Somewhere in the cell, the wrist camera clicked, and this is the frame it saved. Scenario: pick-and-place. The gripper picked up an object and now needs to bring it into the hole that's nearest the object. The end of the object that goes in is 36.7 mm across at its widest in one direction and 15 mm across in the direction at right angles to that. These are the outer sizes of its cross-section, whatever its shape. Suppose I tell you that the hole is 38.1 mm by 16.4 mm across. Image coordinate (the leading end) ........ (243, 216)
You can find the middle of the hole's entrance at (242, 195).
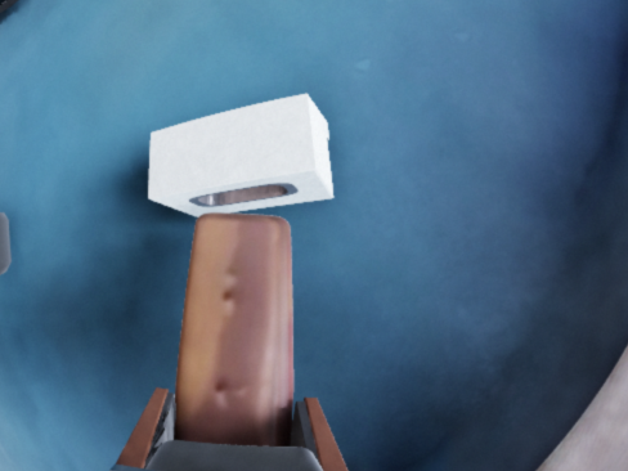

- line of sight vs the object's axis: 70 deg
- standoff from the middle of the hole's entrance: 11.5 mm
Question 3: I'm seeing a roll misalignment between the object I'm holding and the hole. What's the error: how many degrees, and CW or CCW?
23° CW
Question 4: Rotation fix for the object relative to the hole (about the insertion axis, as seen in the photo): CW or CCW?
CCW
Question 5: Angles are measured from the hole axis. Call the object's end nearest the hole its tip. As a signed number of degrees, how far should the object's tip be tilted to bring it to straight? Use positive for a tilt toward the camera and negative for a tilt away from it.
+7°
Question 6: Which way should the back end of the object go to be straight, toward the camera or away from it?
Away from the camera, by 7°.
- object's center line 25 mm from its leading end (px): (239, 282)
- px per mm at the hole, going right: 2.4
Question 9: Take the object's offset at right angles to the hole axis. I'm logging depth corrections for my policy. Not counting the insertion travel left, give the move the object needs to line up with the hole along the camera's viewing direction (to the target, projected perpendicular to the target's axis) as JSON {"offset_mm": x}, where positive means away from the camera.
{"offset_mm": 11.2}
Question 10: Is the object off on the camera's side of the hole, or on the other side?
the camera's side
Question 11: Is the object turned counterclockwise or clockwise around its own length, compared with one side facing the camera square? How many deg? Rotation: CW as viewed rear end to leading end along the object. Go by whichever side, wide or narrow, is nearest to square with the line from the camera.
1 deg counterclockwise
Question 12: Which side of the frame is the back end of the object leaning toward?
Left
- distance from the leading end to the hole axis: 11.2 mm
